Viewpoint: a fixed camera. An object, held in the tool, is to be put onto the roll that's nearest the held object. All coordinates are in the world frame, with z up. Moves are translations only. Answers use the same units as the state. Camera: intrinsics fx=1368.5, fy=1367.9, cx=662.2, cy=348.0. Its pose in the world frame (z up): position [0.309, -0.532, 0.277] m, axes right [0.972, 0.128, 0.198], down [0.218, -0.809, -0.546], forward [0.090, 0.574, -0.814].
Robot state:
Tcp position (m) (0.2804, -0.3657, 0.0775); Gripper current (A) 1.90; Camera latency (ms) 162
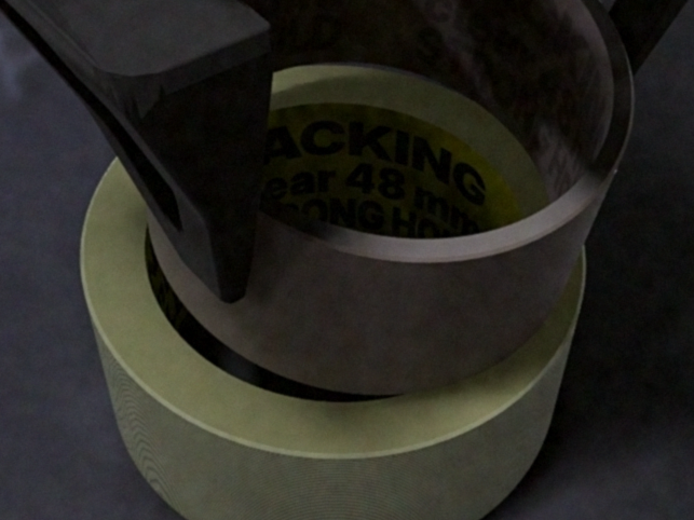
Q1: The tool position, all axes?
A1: (0.2804, -0.3657, 0.0775)
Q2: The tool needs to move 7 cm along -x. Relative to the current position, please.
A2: (-0.0700, 0.0000, 0.0000)
